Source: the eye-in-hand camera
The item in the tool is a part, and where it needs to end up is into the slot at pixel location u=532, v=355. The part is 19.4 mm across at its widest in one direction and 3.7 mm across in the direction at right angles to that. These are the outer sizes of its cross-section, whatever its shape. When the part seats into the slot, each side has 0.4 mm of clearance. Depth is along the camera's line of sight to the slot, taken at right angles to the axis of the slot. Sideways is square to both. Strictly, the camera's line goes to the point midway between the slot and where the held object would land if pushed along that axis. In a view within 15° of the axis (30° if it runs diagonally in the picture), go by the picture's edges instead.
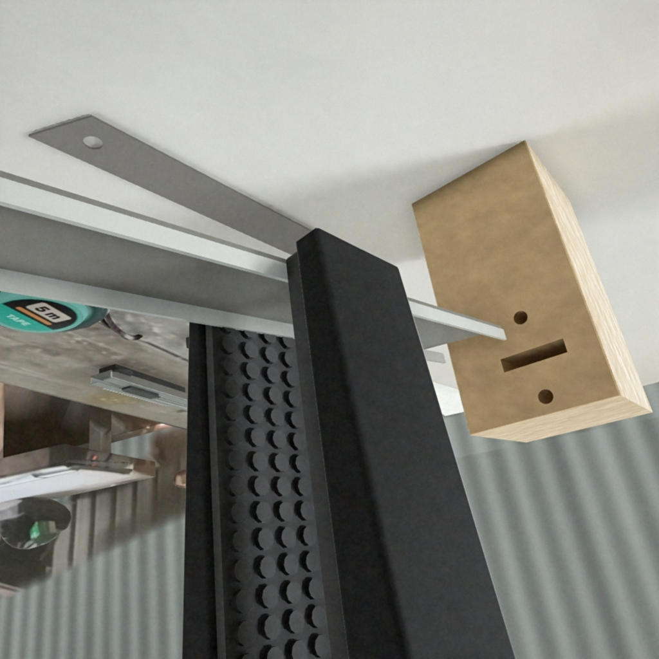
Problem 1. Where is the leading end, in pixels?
[472, 345]

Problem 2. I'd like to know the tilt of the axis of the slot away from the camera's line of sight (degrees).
21°

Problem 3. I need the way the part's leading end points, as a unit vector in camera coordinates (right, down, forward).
[0.68, 0.13, 0.72]

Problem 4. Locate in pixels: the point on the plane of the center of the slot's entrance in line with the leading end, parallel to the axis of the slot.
[514, 364]

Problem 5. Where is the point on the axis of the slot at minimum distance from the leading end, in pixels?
[492, 335]

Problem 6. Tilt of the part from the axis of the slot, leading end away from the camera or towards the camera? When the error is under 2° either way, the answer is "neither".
neither

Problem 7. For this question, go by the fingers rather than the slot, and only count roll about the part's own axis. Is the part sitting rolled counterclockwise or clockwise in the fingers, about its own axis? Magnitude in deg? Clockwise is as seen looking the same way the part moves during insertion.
clockwise, 1°

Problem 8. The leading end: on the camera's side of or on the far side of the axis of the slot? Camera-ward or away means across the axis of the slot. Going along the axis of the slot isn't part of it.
far side

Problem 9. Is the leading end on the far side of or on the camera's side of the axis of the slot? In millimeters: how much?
far side, 4.0 mm

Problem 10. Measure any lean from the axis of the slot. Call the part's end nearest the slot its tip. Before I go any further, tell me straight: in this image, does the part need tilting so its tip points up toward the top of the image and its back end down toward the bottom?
No

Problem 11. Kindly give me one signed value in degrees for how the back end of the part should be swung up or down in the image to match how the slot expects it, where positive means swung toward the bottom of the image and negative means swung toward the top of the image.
-5°
